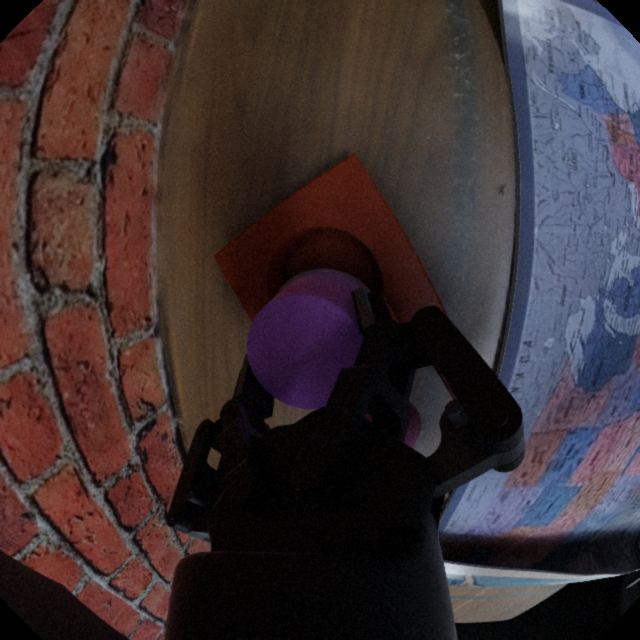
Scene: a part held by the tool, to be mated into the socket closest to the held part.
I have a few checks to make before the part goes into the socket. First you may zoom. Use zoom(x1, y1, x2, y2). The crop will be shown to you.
zoom(160, 110, 440, 390)
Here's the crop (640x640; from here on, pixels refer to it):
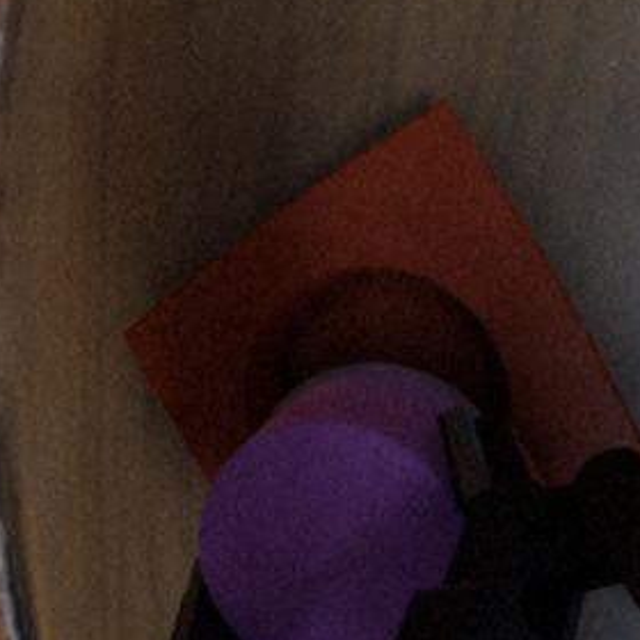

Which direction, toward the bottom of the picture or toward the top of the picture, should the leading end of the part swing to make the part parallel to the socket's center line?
up

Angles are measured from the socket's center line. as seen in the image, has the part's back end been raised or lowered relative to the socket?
it's been raised.

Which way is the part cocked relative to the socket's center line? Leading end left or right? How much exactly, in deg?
left, 4°

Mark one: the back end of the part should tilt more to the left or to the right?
left

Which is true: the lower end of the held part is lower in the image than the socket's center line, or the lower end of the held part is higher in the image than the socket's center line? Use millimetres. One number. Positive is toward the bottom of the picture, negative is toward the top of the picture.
24.6

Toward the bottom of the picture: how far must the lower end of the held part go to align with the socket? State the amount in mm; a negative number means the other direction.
-24.6
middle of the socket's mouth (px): (370, 407)
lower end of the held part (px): (376, 496)
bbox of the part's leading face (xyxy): [251, 362, 511, 618]
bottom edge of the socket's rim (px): (370, 536)
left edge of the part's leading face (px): (251, 486)
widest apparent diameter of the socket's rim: 276 px
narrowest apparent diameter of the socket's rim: 258 px
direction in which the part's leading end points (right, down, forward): [0.21, -0.24, 0.95]
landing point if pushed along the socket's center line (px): (381, 490)
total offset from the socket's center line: 24.8 mm
